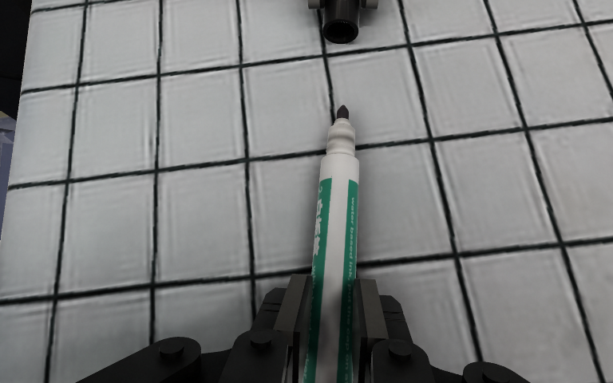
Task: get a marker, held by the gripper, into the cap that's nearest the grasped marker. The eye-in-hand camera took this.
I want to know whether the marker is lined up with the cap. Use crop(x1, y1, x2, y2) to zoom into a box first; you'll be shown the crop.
crop(240, 20, 420, 200)
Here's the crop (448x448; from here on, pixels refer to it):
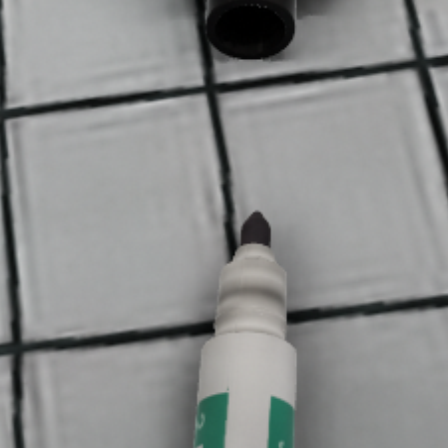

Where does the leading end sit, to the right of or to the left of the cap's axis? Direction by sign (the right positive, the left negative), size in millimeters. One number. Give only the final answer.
3

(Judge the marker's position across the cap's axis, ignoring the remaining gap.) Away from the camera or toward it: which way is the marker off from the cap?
away

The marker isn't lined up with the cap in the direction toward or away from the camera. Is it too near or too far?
Too far

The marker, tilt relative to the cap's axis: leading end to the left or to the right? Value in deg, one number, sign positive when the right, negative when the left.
0.3

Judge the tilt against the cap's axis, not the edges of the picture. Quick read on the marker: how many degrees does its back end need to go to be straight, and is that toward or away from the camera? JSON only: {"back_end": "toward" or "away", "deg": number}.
{"back_end": "away", "deg": 3.2}
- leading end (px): [257, 212]
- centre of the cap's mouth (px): [249, 30]
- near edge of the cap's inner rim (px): [251, 5]
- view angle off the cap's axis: 49.4°
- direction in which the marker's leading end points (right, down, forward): [0.08, -0.93, 0.37]
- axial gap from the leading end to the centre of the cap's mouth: 34 mm
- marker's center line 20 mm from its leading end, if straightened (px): [251, 322]
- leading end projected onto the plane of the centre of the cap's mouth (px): [265, 43]
